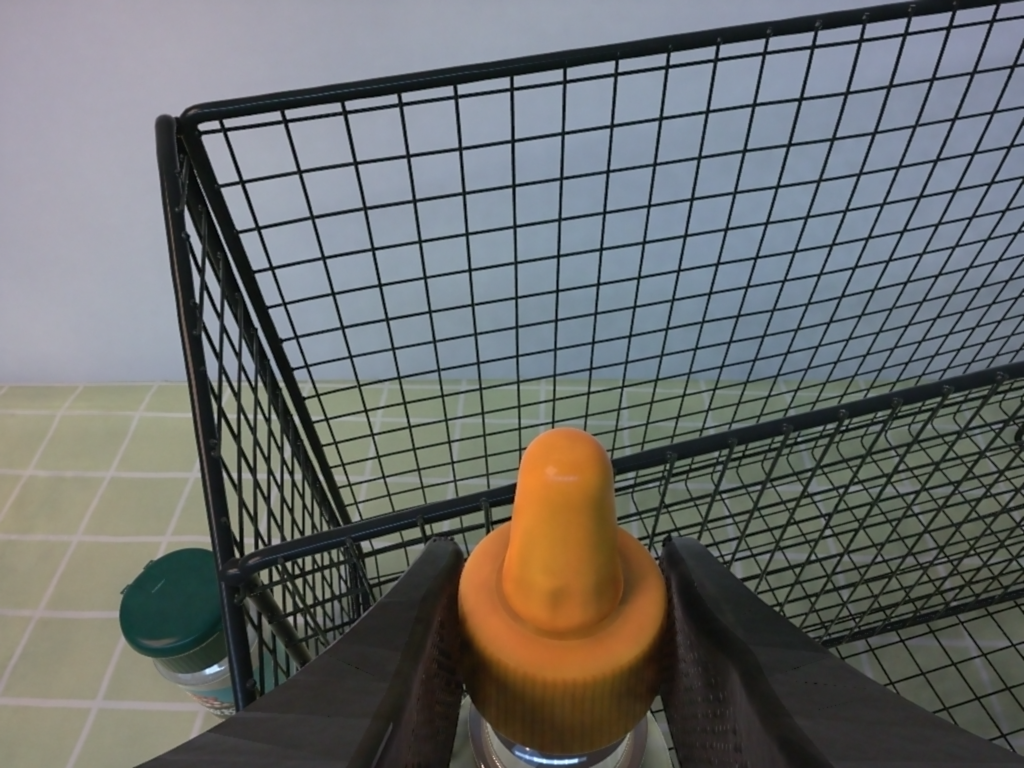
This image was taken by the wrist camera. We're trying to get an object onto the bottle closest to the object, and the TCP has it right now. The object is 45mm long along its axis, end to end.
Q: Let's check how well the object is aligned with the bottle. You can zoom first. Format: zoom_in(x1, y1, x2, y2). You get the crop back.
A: zoom_in(330, 268, 830, 768)
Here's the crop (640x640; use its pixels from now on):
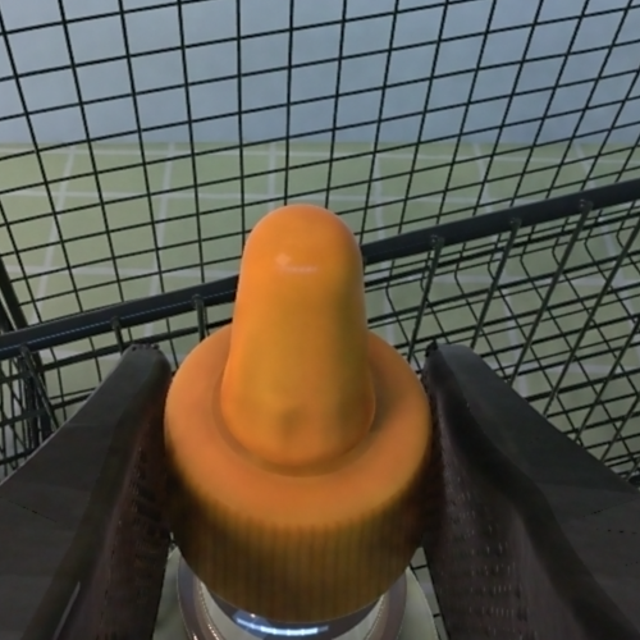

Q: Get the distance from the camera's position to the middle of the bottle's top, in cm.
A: 13.4 cm

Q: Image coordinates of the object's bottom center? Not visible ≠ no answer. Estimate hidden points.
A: (294, 497)

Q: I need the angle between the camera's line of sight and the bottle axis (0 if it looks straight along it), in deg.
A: 16

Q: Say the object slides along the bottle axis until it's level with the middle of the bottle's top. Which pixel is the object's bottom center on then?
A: (291, 545)

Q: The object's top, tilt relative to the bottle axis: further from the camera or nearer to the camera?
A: Further

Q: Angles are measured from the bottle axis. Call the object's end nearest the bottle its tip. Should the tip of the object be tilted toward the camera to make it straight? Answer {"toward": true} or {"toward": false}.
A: {"toward": false}

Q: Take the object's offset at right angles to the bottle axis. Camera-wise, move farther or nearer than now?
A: Nearer

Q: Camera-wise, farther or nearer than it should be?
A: Farther

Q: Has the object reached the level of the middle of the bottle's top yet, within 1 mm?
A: No

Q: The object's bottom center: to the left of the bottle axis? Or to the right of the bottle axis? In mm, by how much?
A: 0.2 mm left

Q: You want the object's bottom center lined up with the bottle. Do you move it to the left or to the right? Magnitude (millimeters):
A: 0.2 mm right

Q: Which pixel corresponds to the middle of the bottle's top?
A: (291, 566)

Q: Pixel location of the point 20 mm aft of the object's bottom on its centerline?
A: (297, 391)

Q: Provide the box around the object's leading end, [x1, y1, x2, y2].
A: [167, 395, 423, 626]

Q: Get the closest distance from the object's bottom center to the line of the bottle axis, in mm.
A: 2.7
